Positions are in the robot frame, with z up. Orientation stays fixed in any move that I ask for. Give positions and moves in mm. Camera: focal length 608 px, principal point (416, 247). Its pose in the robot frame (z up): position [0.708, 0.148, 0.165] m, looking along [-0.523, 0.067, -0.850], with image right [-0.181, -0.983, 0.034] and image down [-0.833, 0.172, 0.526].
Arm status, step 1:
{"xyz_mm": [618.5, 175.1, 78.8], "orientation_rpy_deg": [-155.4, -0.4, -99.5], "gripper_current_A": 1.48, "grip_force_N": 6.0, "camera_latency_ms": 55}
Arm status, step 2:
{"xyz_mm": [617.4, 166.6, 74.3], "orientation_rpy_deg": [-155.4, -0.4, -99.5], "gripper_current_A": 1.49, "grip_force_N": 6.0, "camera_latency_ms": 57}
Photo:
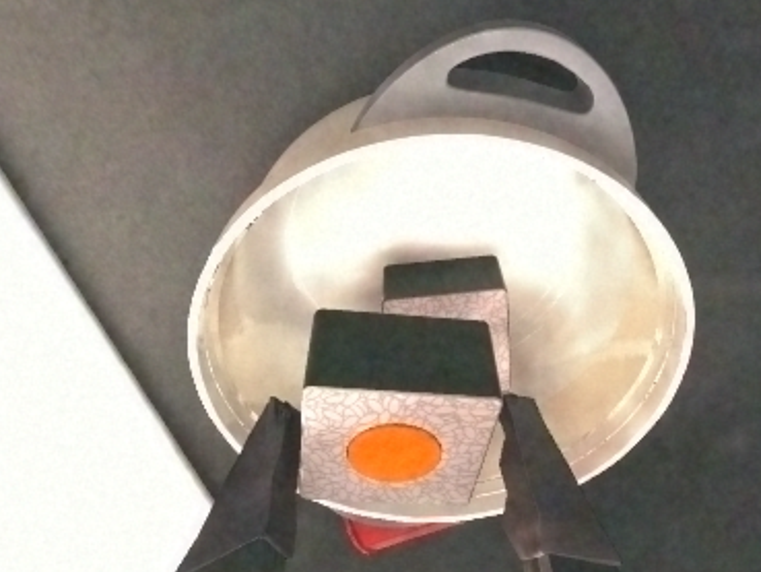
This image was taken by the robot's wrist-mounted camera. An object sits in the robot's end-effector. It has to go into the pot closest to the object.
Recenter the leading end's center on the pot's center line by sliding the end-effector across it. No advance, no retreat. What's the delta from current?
[-5.3, -10.5, 0.0]
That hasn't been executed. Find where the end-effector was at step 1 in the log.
[618.5, 175.1, 78.8]
